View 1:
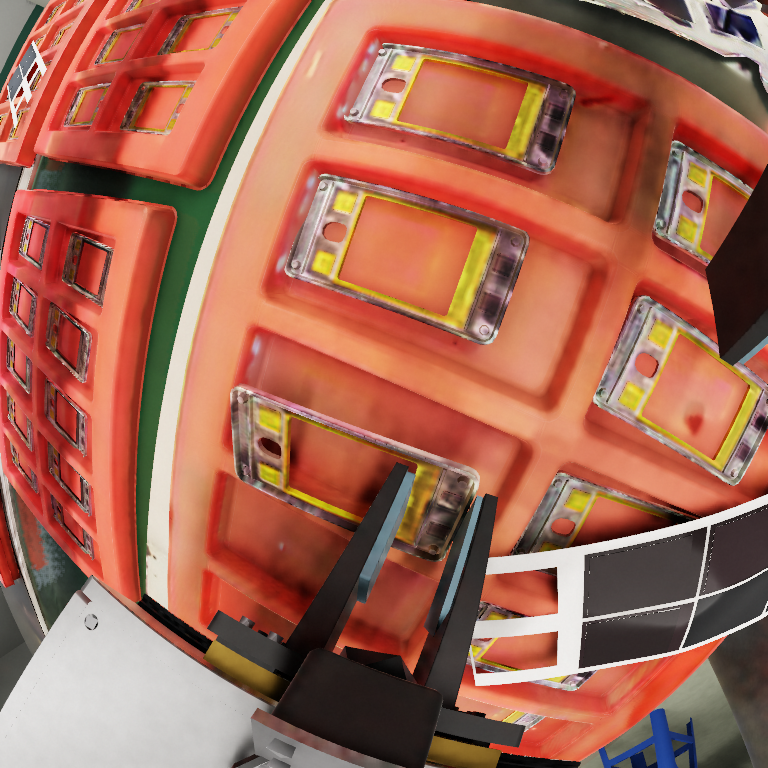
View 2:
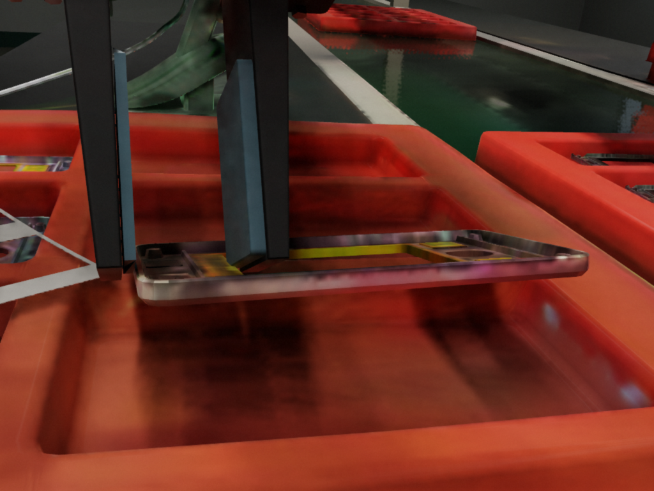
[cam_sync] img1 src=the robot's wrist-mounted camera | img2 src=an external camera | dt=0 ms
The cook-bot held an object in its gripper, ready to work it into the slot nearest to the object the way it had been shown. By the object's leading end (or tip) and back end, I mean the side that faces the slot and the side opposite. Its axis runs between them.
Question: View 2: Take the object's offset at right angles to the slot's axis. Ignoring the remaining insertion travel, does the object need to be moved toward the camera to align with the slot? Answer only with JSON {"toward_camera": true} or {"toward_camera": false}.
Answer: {"toward_camera": true}

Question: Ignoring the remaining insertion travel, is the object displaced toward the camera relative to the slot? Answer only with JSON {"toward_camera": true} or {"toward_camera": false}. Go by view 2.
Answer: {"toward_camera": false}

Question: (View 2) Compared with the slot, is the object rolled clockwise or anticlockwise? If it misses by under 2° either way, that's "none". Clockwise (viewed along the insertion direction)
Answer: anticlockwise

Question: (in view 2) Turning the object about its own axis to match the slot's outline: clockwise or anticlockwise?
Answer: clockwise

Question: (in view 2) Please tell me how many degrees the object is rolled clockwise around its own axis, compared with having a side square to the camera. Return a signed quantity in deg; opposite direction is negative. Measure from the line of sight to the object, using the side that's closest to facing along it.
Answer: -20

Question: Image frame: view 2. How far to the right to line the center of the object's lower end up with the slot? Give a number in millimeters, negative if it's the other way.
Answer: +0.5

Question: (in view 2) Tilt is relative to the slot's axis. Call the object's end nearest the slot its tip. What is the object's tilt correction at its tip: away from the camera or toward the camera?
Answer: The tip needs 15° away from the camera.

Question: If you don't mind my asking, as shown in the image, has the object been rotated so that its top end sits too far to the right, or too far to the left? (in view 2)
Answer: Its top end sits 5° too far to the left.

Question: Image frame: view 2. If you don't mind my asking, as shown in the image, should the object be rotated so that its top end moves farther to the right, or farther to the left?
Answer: Its top end should move 5° farther to the right.
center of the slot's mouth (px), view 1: (359, 451)
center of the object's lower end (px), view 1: (340, 473)
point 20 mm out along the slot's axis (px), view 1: (342, 469)
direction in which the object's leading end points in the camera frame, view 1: [0.33, -0.41, 0.85]
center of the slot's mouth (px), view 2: (347, 337)
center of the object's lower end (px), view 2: (351, 269)
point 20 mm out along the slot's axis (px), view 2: (355, 259)
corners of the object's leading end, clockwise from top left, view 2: (130, 263), (479, 245), (599, 276), (139, 310)
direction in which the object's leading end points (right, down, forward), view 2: [0.00, 0.99, 0.14]
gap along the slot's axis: 15.1 mm
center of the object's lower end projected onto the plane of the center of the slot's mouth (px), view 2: (346, 327)
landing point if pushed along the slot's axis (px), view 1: (354, 460)

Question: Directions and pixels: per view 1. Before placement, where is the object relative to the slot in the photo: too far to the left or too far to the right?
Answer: It's too far to the left.

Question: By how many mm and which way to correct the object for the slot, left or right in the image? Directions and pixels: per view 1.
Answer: 2.5 mm right
